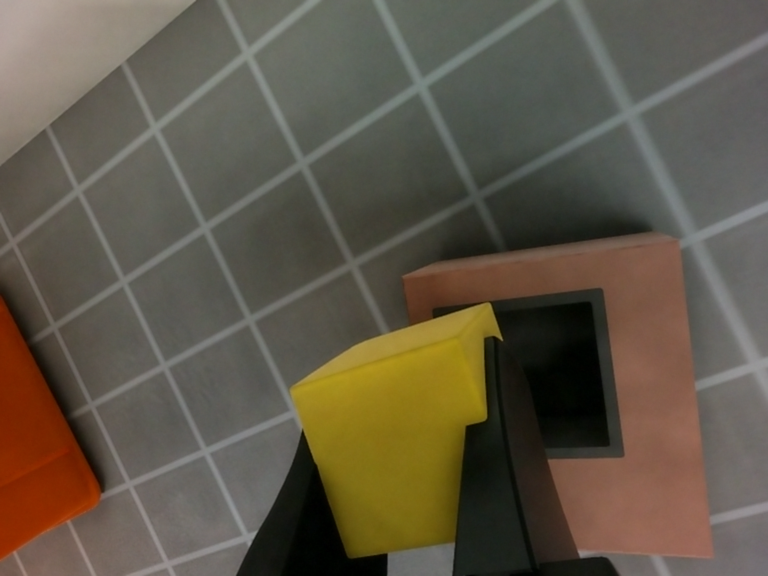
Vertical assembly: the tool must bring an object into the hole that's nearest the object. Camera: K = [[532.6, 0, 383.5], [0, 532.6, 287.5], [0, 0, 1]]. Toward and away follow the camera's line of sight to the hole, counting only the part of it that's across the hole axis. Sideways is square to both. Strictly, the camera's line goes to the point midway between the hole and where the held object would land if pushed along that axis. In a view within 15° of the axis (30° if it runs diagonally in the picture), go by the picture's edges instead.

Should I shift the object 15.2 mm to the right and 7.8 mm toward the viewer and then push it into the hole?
No. Roll the object 11° clockwise, as seen from its rear end. Then make that move, and slide it straight in.
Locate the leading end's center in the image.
[444, 392]
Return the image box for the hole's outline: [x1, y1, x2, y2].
[443, 301, 610, 450]
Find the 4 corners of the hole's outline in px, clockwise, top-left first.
[443, 316], [592, 301], [610, 448], [463, 450]
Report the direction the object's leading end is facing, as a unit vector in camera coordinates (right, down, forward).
[0.35, -0.15, 0.93]
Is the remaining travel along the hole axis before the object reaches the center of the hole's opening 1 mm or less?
No
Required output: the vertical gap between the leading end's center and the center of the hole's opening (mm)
11.7 mm
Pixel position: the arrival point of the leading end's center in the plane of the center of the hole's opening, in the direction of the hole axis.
[455, 376]
